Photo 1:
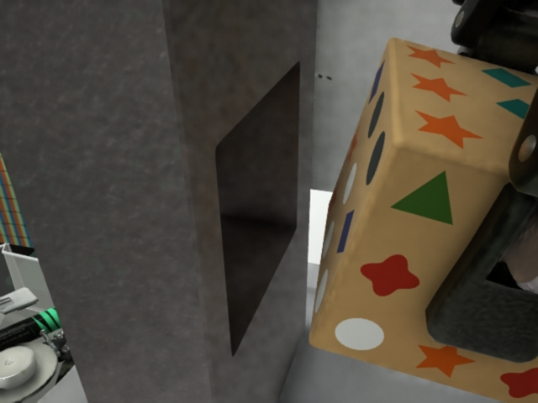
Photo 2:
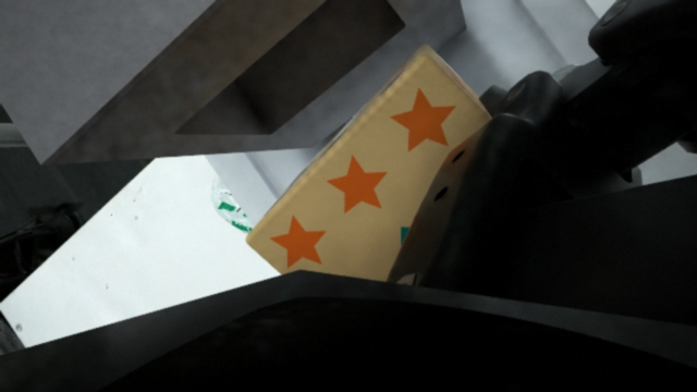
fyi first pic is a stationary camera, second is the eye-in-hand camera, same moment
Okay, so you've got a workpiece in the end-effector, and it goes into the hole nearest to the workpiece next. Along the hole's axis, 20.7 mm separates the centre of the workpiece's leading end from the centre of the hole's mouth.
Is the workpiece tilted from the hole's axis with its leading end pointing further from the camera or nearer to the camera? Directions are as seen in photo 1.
Nearer
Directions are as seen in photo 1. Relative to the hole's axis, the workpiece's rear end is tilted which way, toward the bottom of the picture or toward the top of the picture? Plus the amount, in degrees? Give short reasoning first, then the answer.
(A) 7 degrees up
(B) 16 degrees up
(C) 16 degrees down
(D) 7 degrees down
Leading end at [349, 183]
30 mm back along its center line: [467, 216]
If it were straight, that would be at [479, 203]
The difference has a component of 14.7 px toward the bottom of the picture
At about 4.21 px/mm, that's 14.7 / 4.21 = 3.5 mm
Its rear end leans asin(3.5 / 30) = 7° that way, so its leading end points toward the top of the picture
So: D
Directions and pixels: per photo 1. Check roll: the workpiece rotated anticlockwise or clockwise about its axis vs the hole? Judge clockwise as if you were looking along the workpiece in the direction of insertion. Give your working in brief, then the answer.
Across its leading end, its midline runs from [318, 264] to [391, 74]
Matched to the hole, that would run from [318, 266] to [391, 73]
So it's rolled about 2° anticlockwise
So: Anticlockwise
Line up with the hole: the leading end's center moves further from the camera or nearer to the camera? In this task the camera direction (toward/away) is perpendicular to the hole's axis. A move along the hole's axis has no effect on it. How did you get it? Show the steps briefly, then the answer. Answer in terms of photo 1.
Photo 1: leading end at [349, 183], hole at [268, 200]
Photo 2: leading end at [345, 128], hole at [305, 72]
Let g be the gap along the axis, d the offset away from photo 1's camera, and s the offset downward in photo 1
s ≈ -7.6 mm
In photo 1 it looks 19.1 mm out along the axis: 0.96 g + 0.28 d + 0.01 s = 19.1
In photo 2 it looks 0.2 mm across the axis (right is positive): 0.94 d - 0.34 s = 0.2
Solving: g = 20.7 mm, d = -2.5 mm
So: Further
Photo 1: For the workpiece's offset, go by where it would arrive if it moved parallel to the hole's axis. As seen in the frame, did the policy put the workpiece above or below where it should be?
Above
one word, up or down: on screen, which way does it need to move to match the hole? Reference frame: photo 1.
down
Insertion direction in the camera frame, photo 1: [-0.95, -0.16, 0.28]
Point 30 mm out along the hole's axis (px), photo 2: [366, 160]
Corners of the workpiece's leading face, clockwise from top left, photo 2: [425, 41], [424, 50], [240, 241], [299, 173]
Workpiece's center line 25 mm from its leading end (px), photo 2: [412, 193]
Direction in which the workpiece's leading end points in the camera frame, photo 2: [-0.72, -0.68, -0.12]
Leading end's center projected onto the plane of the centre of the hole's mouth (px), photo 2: [300, 64]
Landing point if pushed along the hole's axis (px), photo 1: [270, 171]
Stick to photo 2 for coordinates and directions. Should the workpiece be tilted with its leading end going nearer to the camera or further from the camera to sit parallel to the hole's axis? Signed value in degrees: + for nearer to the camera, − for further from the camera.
-11
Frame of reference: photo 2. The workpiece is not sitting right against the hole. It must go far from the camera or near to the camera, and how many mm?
Far from the camera, by 8.0 mm.
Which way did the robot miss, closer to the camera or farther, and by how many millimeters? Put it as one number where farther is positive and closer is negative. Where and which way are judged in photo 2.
-8.0 mm
